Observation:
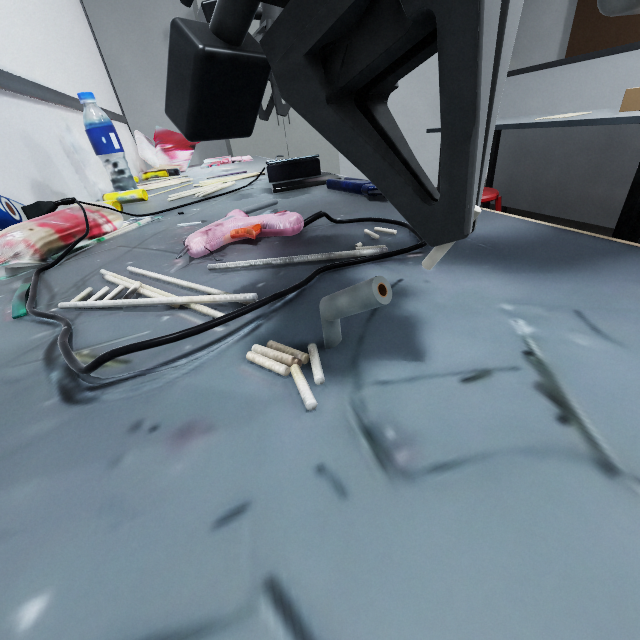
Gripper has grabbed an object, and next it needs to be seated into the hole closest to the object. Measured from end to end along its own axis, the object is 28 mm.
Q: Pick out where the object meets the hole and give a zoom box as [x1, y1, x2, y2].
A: [360, 220, 470, 330]
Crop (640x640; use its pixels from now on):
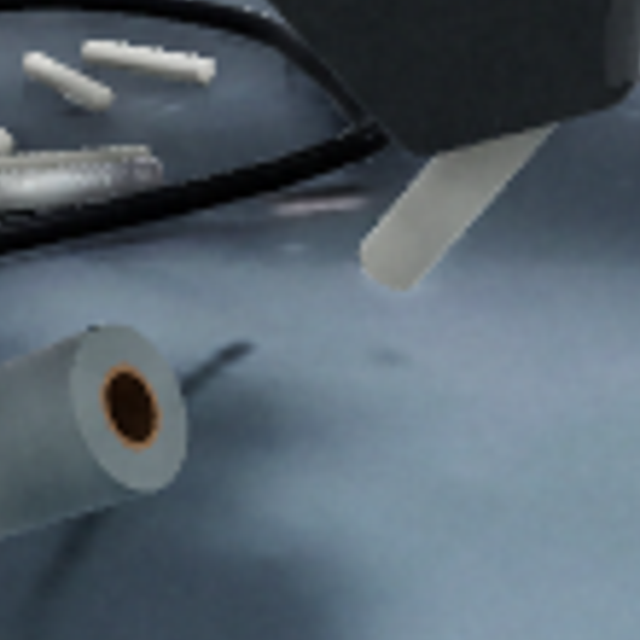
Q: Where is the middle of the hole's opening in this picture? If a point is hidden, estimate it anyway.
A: (131,407)
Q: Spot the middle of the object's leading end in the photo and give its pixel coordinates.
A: (384,270)
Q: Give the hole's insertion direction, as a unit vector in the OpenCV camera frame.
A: [-0.62, 0.20, 0.76]
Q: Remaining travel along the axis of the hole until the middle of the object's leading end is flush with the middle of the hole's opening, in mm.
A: 22.7 mm
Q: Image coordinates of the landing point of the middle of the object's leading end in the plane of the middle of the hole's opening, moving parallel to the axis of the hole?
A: (128,365)
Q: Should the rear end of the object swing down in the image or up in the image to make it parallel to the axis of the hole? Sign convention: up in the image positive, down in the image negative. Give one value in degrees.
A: -26.6
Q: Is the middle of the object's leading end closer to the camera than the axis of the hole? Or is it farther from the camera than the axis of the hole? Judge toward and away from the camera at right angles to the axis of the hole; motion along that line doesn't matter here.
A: farther
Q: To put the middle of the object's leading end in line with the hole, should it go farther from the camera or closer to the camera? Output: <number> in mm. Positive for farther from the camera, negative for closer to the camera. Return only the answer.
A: -1.5
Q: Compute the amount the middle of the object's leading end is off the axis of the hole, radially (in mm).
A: 3.4 mm
